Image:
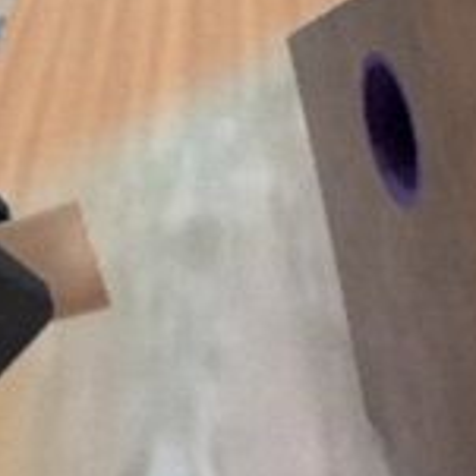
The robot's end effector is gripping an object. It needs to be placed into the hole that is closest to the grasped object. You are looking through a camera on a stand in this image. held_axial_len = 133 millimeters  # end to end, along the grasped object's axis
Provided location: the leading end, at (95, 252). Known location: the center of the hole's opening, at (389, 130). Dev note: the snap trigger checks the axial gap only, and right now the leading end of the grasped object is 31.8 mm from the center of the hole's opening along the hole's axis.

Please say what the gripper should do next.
Tilt the object's back end 5.1° toward the top of the picture and 4.3° further from the camera, pivoting on its leading end. Move the object 5.2 mm toward the top of the picture and 1.5 mm nearer to the camera. Then guide it straight in.
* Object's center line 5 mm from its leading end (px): (47, 267)
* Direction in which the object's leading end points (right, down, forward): [0.94, -0.29, 0.17]
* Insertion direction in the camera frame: [0.97, -0.21, 0.08]
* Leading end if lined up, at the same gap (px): (82, 202)
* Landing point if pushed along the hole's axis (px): (396, 180)
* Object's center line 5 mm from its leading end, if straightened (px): (46, 262)
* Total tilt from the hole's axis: 6.6°
